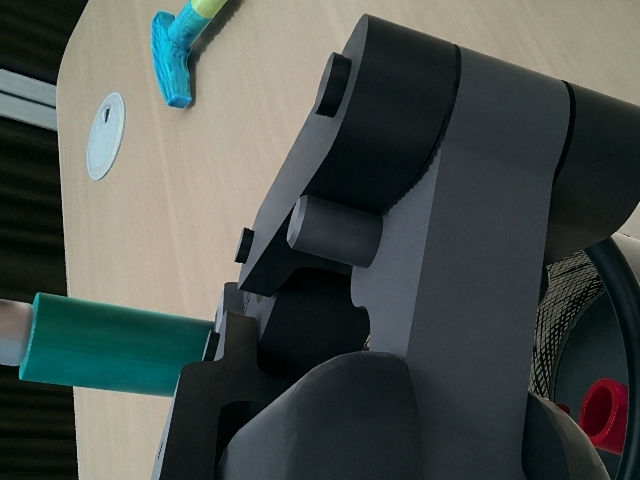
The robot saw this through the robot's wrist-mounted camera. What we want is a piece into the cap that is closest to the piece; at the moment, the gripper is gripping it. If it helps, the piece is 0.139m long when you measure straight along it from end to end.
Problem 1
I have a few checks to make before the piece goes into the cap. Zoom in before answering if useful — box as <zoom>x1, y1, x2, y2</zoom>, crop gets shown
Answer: <zoom>520, 380, 620, 480</zoom>
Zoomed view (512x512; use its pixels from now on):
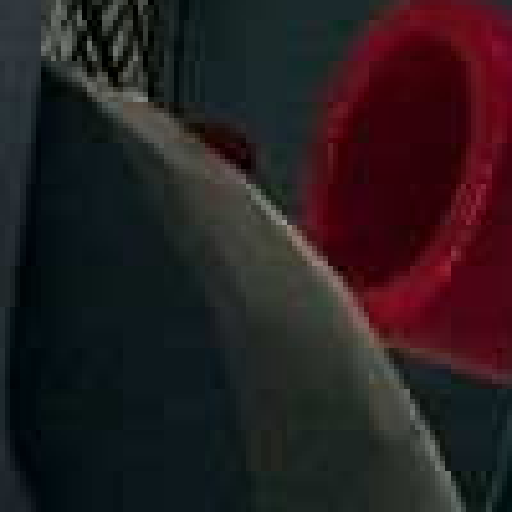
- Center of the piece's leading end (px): (243, 165)
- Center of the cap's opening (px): (392, 158)
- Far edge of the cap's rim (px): (331, 137)
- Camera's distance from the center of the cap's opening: 19.8 cm
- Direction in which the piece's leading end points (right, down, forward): [0.89, 0.20, 0.40]
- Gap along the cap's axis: 3 mm
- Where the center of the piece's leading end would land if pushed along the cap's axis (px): (308, 188)
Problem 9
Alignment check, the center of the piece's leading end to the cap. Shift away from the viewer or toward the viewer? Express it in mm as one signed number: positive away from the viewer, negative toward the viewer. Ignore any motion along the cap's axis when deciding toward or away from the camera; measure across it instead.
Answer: -7
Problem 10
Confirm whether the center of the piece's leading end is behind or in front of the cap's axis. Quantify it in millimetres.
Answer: Behind, 7 mm
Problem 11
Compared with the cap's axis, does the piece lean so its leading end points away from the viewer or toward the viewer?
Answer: Away
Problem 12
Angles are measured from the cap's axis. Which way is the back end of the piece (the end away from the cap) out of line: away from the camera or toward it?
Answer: Toward it
